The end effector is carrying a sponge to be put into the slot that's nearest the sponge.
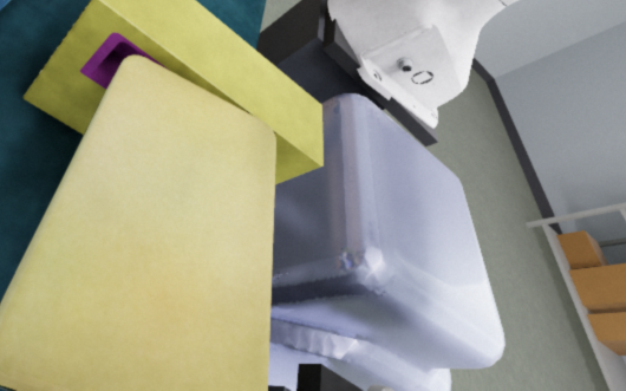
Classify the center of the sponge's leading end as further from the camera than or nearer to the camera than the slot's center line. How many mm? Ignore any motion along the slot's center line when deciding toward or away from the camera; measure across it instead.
5.9 mm nearer
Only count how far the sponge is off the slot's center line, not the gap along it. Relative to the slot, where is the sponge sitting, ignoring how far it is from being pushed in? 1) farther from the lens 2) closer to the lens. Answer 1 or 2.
2
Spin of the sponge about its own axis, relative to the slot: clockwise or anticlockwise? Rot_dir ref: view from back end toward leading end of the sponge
anticlockwise
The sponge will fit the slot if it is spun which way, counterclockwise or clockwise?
clockwise
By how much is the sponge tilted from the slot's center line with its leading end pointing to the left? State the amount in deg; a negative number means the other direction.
1
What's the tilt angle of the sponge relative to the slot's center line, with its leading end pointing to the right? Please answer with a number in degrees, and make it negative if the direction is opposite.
-1
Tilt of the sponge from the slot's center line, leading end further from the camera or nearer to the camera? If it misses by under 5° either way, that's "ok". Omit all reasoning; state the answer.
ok
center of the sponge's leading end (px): [192, 106]
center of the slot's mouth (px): [174, 106]
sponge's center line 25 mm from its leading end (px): [181, 150]
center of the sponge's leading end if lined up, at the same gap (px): [172, 109]
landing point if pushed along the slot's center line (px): [193, 103]
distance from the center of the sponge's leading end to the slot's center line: 9.9 mm
